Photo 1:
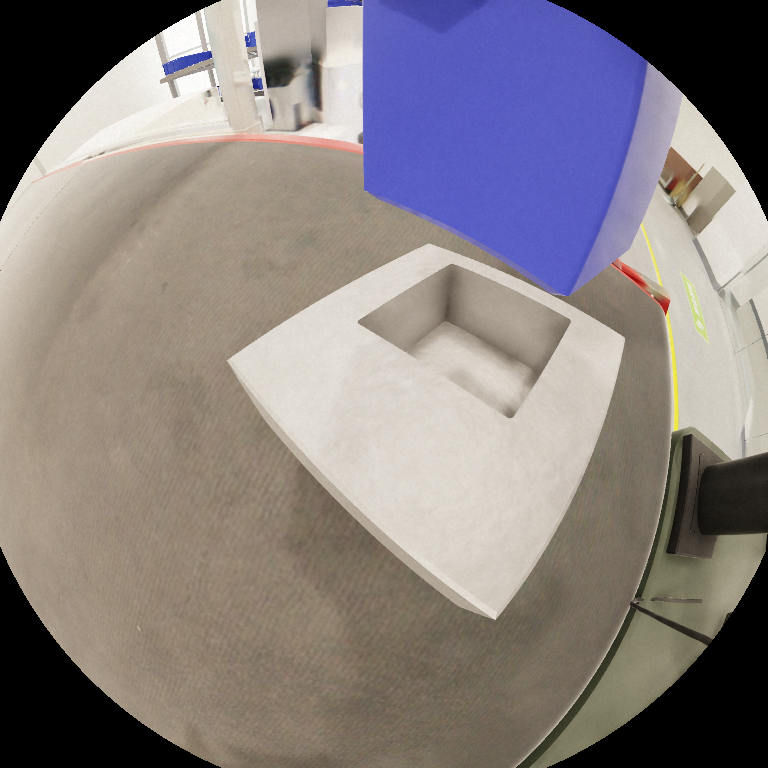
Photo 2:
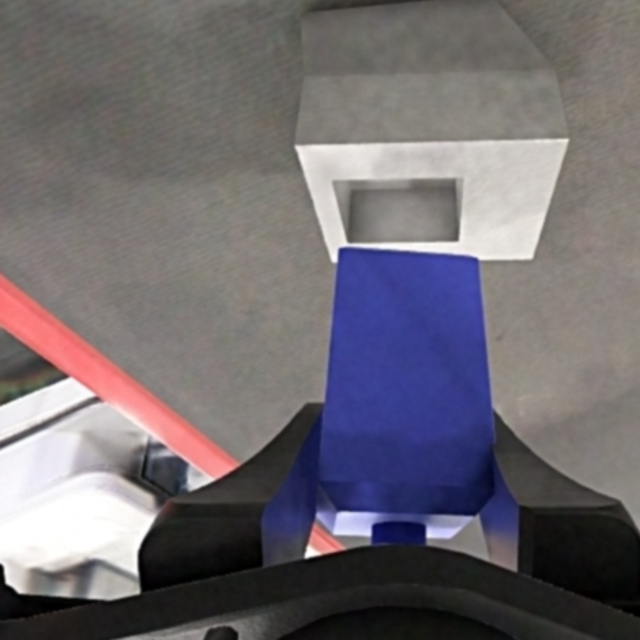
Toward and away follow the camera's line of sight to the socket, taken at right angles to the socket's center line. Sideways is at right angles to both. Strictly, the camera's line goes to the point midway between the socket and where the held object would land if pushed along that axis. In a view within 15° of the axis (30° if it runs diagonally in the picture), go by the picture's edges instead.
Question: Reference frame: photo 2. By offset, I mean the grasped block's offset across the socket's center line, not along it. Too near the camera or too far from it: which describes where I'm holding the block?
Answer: Too near the camera.
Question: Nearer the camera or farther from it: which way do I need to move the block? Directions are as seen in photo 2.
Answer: Farther from it.
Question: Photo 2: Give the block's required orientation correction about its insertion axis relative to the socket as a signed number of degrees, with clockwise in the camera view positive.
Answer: -10°
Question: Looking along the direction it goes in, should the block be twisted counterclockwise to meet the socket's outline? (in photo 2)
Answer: Yes.
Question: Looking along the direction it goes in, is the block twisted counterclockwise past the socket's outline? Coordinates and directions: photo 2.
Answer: No.
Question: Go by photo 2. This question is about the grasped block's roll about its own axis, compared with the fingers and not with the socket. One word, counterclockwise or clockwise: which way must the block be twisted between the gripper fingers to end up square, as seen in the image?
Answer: counterclockwise
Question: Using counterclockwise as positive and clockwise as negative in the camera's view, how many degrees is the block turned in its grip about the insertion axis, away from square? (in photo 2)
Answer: -8°
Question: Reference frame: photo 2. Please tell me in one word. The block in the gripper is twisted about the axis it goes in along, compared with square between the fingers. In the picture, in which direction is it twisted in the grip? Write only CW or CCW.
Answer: CW
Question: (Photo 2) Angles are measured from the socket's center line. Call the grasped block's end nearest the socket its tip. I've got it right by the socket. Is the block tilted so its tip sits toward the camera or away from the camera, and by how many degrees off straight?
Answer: Tip away from the camera, 5°
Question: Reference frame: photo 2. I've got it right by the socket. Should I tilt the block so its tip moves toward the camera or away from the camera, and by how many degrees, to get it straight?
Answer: Tip toward the camera, 5°
